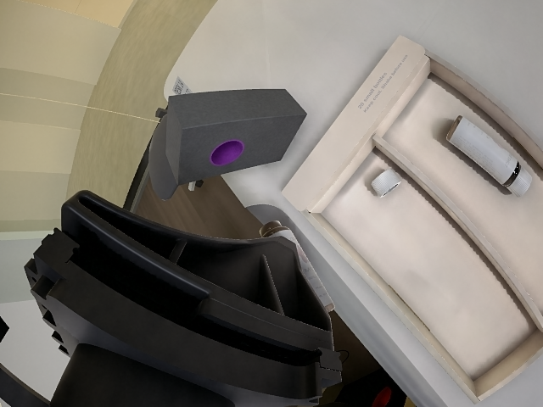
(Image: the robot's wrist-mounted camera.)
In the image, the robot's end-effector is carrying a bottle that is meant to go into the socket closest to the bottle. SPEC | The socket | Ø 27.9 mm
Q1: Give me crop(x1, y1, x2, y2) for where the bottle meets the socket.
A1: crop(170, 130, 310, 270)
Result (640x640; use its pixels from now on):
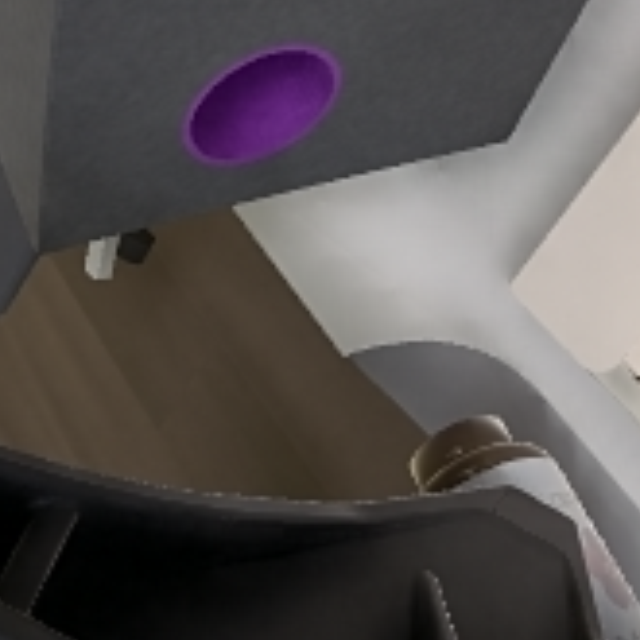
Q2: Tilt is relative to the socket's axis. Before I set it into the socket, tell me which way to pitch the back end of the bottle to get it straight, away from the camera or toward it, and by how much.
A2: Away from the camera by 12°
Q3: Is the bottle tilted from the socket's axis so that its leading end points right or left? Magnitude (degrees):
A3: Right, 1°
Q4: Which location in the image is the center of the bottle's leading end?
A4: [457, 448]
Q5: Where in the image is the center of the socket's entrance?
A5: [263, 107]
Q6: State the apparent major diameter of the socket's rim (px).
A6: 156 px
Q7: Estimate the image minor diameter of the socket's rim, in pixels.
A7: 87 px
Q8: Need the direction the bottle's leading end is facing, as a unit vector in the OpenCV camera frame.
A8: [-0.43, -0.74, 0.51]
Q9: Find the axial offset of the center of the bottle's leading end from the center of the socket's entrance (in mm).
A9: 72 mm
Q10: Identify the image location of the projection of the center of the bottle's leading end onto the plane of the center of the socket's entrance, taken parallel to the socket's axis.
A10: [263, 106]
